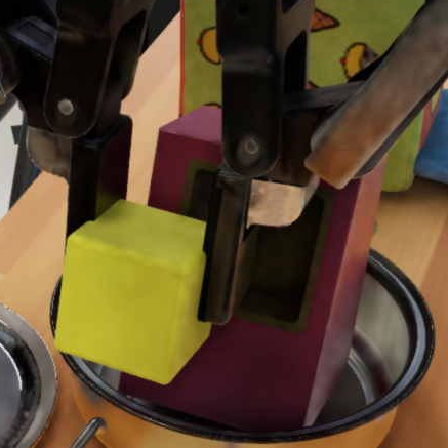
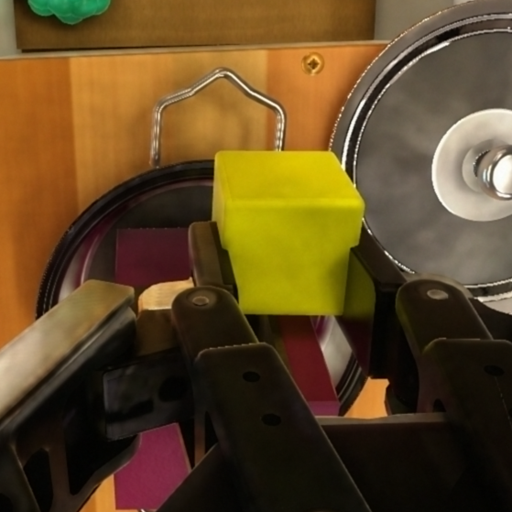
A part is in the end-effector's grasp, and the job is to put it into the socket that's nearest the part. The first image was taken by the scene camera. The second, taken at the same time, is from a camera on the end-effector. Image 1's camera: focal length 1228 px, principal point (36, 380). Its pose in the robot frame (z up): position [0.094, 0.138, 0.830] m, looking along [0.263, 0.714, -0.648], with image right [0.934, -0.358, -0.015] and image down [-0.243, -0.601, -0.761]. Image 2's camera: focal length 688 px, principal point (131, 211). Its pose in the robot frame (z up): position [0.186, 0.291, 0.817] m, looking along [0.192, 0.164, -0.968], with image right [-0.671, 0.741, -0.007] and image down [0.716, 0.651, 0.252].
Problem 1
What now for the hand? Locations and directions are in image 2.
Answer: Swing the part's rear end 5 degrees towards the camera, pivoting on its leading end. Move the part 15 mm left and 10 mm towards the camera. Then guide it straight in.
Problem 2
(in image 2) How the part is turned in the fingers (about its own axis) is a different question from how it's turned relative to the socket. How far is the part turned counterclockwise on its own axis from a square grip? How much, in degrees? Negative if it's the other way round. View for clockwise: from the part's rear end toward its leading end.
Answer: -1
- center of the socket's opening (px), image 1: (246, 246)
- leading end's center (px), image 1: (163, 267)
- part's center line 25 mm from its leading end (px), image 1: (124, 305)
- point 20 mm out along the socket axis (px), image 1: (222, 269)
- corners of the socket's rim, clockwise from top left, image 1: (195, 167), (326, 197), (297, 325), (174, 292)
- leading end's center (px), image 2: (273, 282)
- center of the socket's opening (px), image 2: (205, 331)
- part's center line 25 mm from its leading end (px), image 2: (282, 189)
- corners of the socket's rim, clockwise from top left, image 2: (140, 291), (261, 289), (283, 378), (140, 380)
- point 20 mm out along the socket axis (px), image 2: (208, 264)
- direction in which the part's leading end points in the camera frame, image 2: [0.01, 0.90, 0.45]
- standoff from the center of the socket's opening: 9 mm
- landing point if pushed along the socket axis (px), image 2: (270, 311)
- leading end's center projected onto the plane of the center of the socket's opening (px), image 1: (176, 257)
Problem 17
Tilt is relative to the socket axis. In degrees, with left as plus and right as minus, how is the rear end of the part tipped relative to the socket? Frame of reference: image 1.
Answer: +2°
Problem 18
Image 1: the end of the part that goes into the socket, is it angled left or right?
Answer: right
